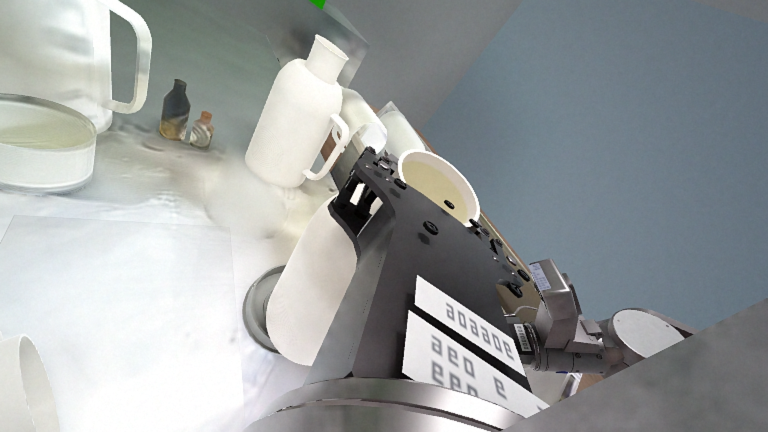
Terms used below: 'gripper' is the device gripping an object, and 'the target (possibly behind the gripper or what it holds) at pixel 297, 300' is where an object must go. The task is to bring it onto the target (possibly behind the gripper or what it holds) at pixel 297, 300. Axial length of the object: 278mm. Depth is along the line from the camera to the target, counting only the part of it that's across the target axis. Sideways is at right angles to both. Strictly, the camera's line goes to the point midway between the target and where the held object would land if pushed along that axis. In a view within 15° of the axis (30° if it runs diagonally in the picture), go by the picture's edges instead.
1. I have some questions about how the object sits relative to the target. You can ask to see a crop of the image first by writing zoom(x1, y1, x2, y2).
zoom(160, 52, 540, 432)
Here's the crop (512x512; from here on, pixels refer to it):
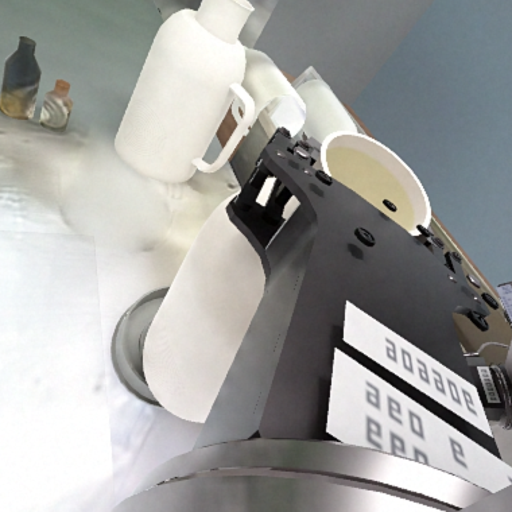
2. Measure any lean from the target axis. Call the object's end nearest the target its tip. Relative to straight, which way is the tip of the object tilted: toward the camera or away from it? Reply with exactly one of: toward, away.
away
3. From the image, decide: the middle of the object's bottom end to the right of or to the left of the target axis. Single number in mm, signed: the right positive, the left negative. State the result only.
31.5
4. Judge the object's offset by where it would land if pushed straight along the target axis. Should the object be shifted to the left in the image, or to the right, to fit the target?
It should be shifted to the left.
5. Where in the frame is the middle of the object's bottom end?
(211, 349)
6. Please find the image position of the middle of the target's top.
(185, 334)
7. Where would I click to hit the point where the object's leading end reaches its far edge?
(248, 305)
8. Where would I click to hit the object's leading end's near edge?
(163, 406)
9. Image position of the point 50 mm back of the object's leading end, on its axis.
(226, 334)
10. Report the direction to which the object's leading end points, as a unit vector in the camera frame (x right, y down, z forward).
[-0.46, 0.55, 0.69]
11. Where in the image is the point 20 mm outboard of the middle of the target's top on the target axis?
(192, 325)
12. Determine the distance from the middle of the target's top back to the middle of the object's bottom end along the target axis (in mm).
16.2 mm
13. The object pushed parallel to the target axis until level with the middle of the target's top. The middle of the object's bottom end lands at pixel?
(205, 356)
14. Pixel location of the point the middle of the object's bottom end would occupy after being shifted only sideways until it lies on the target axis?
(191, 327)
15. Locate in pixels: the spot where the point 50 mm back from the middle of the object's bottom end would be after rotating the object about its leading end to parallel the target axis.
(234, 326)
